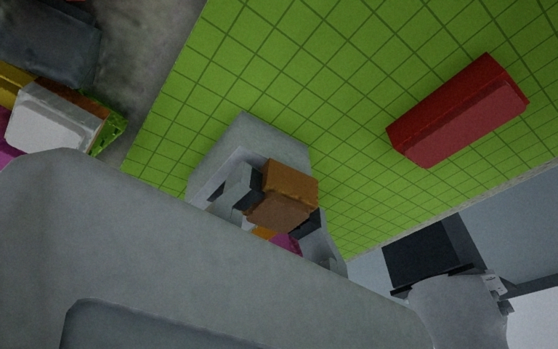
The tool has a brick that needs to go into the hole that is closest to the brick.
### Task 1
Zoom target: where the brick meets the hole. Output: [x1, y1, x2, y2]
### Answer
[120, 0, 400, 280]
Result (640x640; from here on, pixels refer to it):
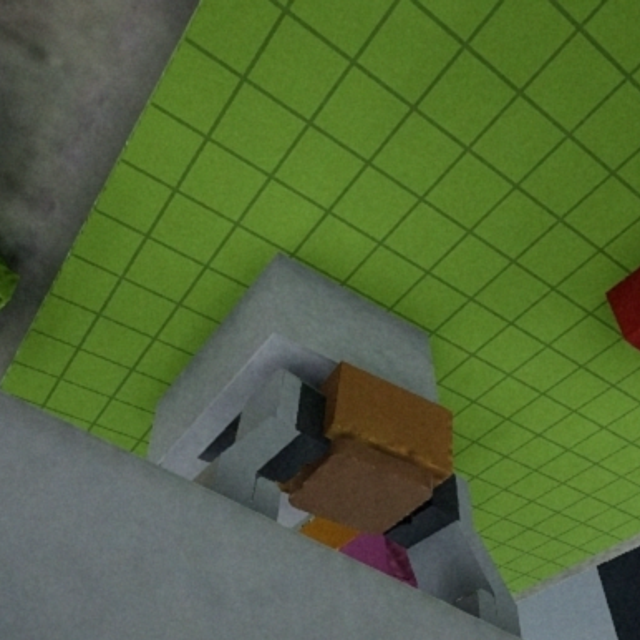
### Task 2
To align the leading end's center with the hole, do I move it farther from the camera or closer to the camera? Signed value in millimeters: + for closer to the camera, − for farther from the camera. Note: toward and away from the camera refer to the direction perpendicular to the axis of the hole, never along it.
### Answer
-17.4
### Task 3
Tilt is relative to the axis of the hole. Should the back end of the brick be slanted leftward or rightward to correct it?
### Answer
It should be slanted rightward.
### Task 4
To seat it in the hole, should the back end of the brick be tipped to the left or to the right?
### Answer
right
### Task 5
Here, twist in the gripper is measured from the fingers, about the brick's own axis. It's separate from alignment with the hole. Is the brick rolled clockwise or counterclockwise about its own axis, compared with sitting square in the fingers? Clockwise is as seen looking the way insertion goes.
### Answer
Counterclockwise
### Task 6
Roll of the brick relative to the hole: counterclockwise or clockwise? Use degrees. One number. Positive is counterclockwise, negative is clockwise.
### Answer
7
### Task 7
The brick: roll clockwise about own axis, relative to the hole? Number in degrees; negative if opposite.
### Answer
-7
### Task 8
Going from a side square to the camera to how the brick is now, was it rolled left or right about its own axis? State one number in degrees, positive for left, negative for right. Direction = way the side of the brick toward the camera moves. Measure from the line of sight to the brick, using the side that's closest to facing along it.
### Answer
-27
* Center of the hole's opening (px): (280, 448)
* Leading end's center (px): (366, 419)
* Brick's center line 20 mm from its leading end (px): (359, 485)
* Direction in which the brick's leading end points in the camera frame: [0.08, -0.76, 0.65]
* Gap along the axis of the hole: 3.9 mm
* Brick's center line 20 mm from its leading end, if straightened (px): (370, 485)
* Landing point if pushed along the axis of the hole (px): (365, 407)
